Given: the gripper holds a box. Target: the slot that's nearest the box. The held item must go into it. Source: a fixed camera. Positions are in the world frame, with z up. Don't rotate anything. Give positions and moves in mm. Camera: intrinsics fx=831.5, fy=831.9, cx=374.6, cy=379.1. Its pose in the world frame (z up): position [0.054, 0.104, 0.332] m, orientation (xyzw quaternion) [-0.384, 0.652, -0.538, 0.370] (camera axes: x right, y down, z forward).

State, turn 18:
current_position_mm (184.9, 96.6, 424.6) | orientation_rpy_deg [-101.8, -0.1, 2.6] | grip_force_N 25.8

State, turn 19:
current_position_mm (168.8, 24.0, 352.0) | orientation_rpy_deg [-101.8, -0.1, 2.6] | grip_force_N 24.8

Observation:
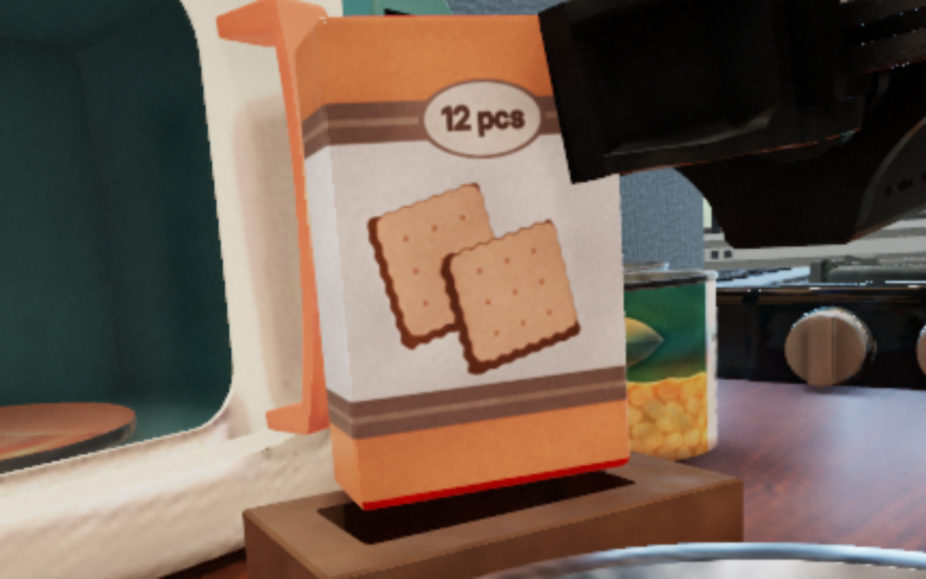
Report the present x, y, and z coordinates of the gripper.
(168.8, 24.0, 352.0)

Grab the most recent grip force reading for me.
24.8 N
